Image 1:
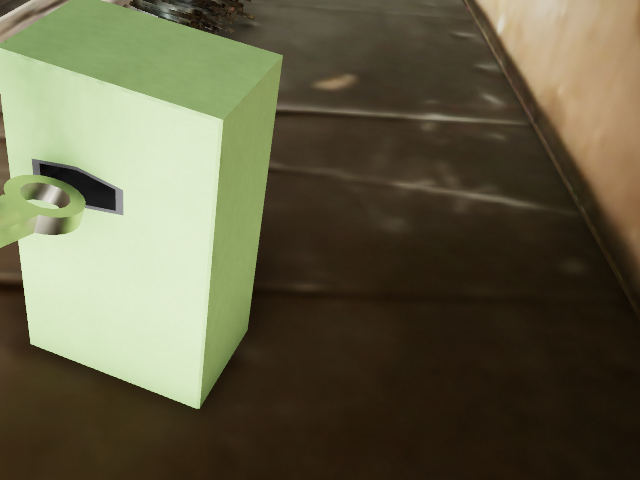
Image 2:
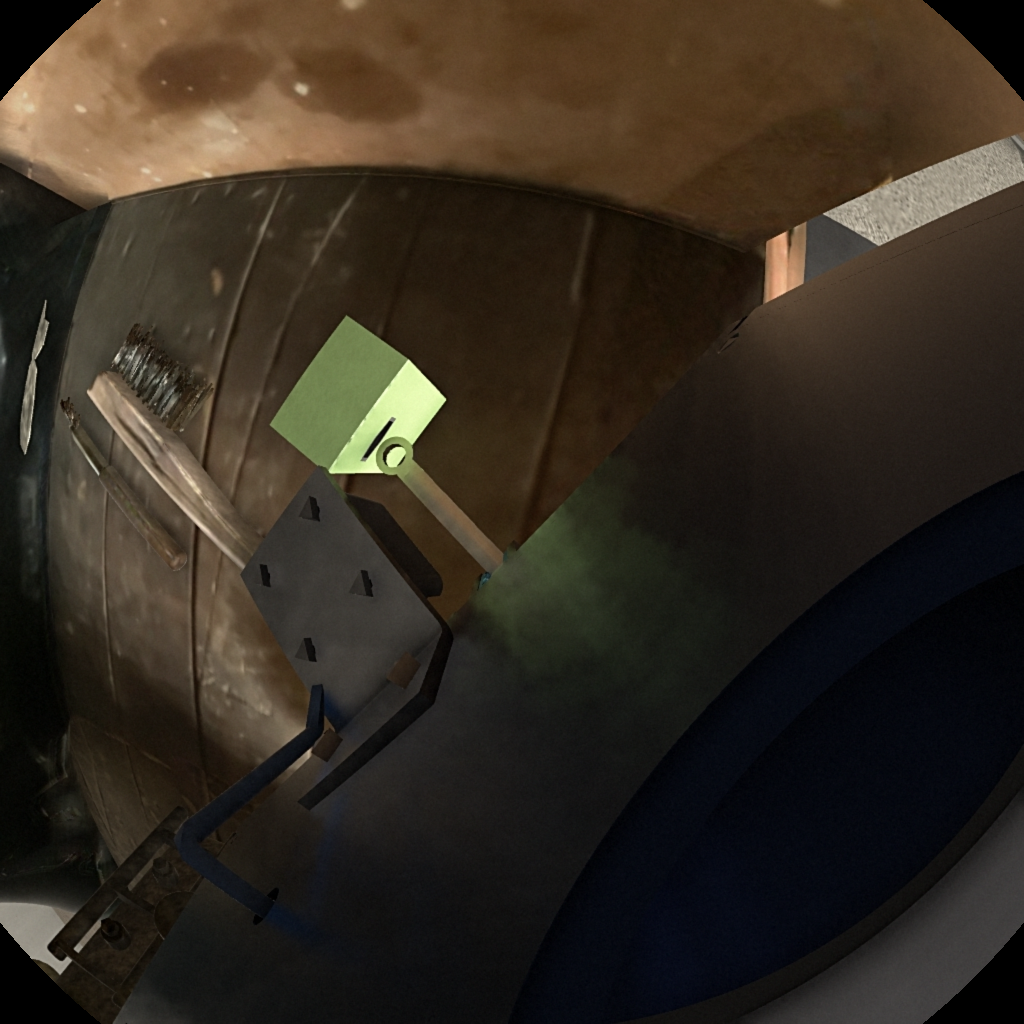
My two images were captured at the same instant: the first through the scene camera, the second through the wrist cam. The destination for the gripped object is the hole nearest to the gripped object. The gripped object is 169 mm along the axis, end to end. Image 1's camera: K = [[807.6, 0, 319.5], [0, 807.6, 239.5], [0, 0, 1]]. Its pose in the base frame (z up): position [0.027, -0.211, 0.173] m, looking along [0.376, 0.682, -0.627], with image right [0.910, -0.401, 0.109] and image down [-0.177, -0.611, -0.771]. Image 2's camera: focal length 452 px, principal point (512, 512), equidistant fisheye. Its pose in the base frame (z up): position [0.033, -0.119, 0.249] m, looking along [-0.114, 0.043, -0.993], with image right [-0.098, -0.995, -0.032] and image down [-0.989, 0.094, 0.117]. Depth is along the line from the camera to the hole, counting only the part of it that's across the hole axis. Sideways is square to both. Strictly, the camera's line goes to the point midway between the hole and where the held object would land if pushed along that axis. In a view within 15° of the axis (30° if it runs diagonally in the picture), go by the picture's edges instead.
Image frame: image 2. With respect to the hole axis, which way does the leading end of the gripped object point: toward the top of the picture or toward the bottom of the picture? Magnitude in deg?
Up, 8 degrees
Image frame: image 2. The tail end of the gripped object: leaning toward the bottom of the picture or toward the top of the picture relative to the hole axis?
Down
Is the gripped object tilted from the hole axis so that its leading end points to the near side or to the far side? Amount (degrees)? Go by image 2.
Far side, 15 degrees
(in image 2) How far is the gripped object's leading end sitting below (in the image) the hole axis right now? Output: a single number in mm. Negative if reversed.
0.0
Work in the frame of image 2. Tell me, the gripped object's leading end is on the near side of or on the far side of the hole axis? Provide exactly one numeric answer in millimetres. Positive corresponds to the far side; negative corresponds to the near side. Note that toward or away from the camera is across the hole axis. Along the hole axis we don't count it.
-0.4
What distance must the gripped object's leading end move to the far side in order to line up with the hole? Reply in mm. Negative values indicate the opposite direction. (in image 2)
+0.4
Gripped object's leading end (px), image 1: (69, 194)
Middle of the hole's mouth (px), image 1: (77, 187)
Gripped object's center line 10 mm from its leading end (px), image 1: (38, 206)
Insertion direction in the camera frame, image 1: [0.33, -0.57, 0.75]
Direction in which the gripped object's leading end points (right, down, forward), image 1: [0.38, -0.31, 0.87]
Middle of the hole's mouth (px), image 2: (378, 439)
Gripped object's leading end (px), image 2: (384, 444)
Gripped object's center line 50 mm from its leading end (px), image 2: (461, 526)
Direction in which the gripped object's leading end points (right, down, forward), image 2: [-0.69, -0.69, 0.21]
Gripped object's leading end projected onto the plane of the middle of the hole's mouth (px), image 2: (378, 439)
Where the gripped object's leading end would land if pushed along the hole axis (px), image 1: (77, 185)
